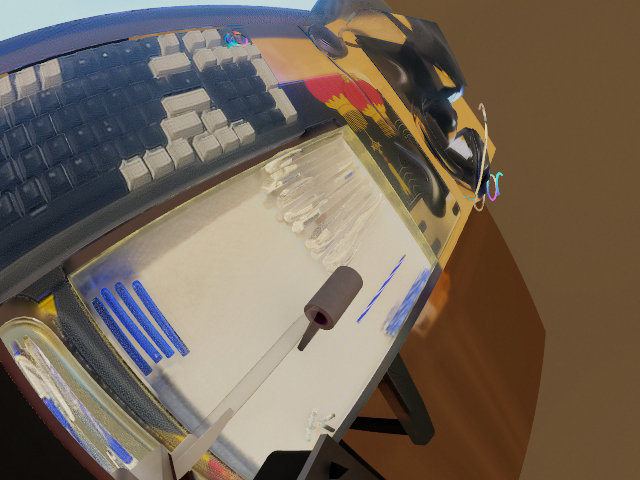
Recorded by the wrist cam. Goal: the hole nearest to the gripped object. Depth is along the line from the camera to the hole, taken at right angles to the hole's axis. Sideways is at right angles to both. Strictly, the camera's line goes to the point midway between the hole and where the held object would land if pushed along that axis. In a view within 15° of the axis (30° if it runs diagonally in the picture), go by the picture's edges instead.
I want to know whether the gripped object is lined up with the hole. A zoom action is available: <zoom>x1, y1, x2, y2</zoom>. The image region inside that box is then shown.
<zoom>260, 250, 360, 350</zoom>
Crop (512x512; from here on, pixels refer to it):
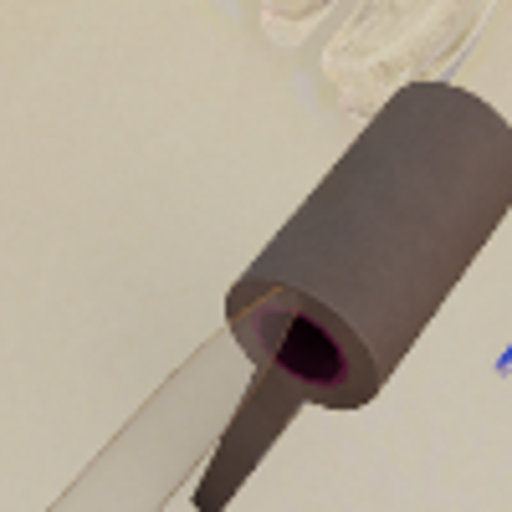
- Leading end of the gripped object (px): (287, 298)
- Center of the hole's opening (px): (299, 346)
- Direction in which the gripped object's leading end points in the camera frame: [0.51, -0.47, 0.72]
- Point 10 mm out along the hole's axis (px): (254, 403)
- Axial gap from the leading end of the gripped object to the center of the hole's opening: 1.9 mm
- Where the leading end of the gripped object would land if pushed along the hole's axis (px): (296, 287)
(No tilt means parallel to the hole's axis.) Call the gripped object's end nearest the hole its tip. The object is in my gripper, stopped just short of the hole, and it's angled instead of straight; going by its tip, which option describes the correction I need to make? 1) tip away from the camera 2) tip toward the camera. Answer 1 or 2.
2
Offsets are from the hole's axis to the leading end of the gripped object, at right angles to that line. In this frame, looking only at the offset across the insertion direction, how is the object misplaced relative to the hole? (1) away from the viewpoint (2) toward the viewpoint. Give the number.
2
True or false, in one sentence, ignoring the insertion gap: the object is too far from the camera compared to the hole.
False, it is not too far from the camera.
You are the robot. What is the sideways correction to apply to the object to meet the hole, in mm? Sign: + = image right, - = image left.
+4.7 mm
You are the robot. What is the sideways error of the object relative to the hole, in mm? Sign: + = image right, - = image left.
-4.7 mm
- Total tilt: 4°
